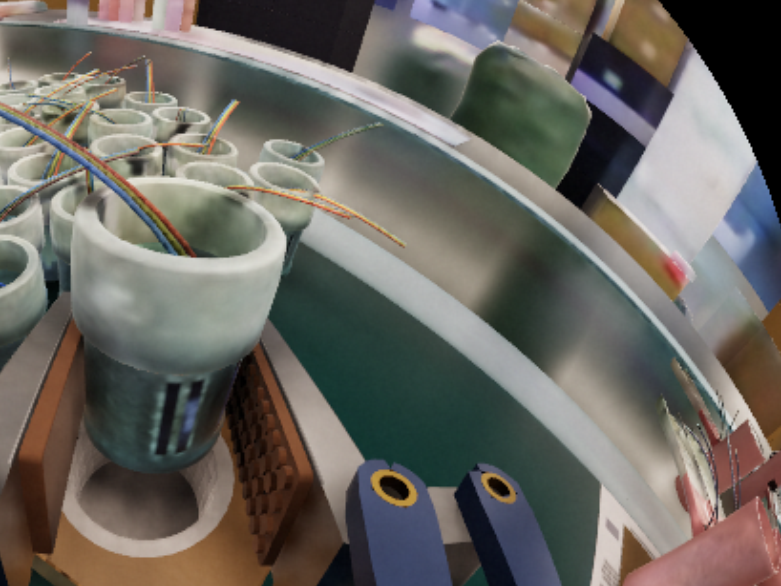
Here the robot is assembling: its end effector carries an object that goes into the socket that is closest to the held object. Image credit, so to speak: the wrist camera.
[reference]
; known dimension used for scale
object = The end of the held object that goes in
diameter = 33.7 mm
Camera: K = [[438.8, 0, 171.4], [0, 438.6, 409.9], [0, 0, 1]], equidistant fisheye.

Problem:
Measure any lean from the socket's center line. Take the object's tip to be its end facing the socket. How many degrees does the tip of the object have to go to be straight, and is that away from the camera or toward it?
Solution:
5.4°, away from the camera
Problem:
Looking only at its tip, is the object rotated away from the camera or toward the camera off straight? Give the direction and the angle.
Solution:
Toward the camera, 5.4°
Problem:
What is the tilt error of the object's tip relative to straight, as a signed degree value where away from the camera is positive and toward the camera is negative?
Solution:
-5.4°
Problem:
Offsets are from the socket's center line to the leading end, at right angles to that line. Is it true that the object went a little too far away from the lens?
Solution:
Yes
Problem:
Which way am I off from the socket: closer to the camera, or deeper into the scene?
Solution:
Deeper into the scene.
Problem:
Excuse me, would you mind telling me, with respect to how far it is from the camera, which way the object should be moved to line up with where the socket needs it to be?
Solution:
Nearer the camera
